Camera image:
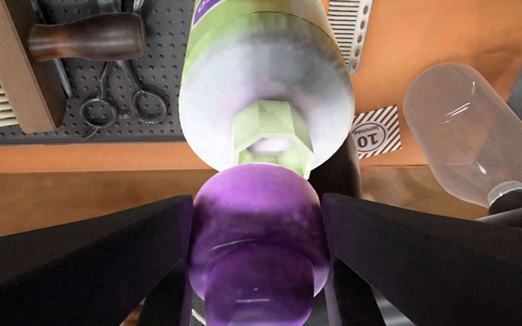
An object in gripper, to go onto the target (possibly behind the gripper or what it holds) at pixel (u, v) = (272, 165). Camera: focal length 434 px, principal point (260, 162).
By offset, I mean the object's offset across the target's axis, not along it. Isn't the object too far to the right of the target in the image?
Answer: No

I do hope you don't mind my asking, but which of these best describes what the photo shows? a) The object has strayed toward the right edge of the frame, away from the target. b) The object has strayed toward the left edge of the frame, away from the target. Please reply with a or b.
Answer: b

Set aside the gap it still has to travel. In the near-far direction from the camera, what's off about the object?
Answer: It's too near the camera.

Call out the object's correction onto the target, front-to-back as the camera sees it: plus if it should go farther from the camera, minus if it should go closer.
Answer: +5.6 mm

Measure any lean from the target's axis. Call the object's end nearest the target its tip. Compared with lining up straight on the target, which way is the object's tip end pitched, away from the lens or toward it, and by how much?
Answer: Away from the lens, 3°
